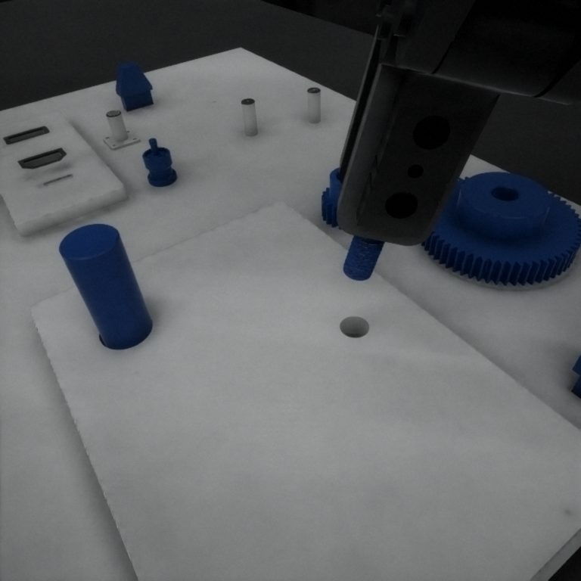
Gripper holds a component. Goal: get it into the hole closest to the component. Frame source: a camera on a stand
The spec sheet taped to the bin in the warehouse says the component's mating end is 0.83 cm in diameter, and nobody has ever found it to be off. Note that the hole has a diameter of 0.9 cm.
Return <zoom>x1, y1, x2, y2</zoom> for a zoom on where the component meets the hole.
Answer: <zoom>290, 210, 460, 380</zoom>
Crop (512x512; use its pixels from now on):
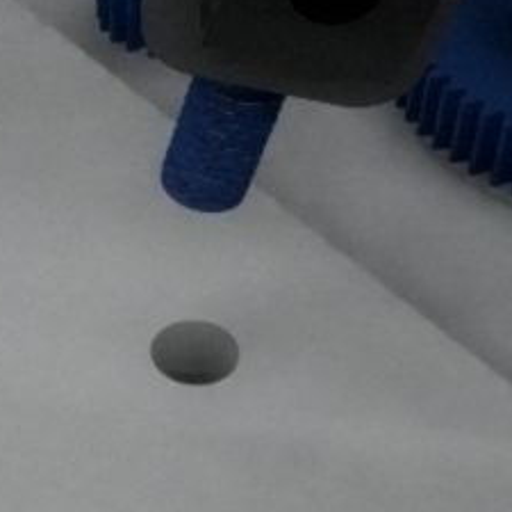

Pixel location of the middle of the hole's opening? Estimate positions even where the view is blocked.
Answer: (195, 350)

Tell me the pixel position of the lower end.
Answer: (202, 183)

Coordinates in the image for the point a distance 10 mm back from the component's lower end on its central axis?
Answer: (231, 100)

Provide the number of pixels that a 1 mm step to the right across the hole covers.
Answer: 9.7

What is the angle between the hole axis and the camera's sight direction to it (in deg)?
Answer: 42.5°

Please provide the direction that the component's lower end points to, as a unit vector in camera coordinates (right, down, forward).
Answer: [-0.16, 0.71, 0.69]

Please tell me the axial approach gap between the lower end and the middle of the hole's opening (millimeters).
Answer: 23.1 mm

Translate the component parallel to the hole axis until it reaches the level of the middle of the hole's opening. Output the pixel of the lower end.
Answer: (193, 350)

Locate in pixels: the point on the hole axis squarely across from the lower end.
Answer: (204, 183)

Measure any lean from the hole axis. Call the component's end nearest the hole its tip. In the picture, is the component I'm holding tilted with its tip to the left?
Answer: Yes
